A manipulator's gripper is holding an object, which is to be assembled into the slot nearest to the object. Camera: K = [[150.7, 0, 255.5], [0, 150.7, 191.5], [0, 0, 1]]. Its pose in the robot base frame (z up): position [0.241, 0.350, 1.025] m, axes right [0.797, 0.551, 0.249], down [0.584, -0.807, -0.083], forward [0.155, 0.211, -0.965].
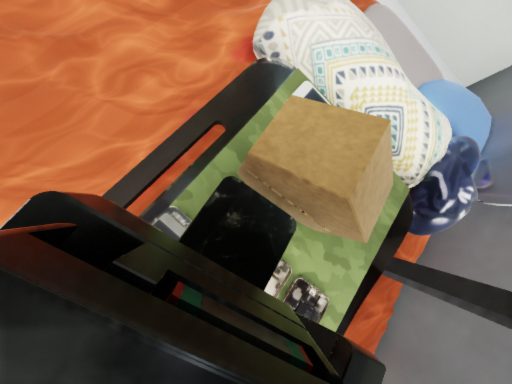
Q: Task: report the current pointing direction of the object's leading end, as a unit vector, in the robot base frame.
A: [-0.02, 1.00, -0.05]
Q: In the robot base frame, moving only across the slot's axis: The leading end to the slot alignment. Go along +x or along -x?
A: +x
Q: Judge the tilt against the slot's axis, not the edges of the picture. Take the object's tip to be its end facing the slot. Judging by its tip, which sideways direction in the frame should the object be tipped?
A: Right
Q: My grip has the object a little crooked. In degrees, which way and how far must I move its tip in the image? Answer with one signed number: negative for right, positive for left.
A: -2°
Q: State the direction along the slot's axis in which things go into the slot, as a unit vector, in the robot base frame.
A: [0.00, 1.00, 0.00]
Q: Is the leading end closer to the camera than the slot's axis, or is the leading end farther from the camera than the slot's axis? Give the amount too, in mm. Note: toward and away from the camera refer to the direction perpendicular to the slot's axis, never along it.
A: Hard to tell from this view: somewhere between 8.0 mm closer and 5.0 mm farther. I'd look again from closer, or from another side.
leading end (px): [265, 198]
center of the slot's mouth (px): [290, 202]
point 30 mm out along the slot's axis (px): [271, 233]
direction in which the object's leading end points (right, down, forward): [0.53, -0.81, 0.25]
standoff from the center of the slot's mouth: 8.5 mm
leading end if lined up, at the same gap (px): [285, 211]
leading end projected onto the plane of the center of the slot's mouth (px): [270, 189]
